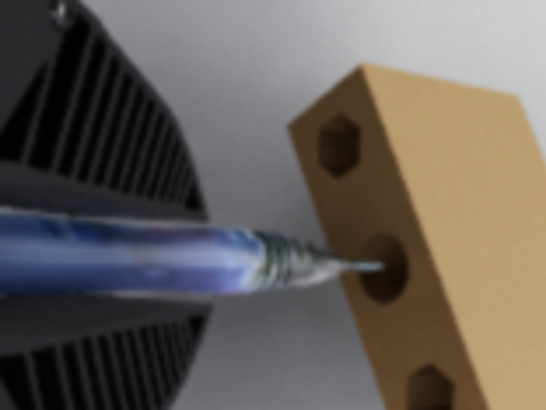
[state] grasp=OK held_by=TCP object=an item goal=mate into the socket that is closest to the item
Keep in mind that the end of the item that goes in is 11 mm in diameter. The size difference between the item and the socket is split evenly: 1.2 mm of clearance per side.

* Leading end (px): [383, 265]
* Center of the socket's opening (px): [383, 268]
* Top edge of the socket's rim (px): [383, 233]
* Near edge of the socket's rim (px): [409, 269]
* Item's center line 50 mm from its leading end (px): [127, 257]
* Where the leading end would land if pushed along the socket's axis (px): [390, 265]
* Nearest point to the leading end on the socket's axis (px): [376, 268]
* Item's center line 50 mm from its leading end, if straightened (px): [150, 261]
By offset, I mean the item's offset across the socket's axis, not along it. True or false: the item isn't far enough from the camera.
True
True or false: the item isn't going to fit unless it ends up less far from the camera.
False
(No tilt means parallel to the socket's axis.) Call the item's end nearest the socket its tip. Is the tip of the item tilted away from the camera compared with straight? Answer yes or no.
no
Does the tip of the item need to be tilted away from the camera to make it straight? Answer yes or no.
yes
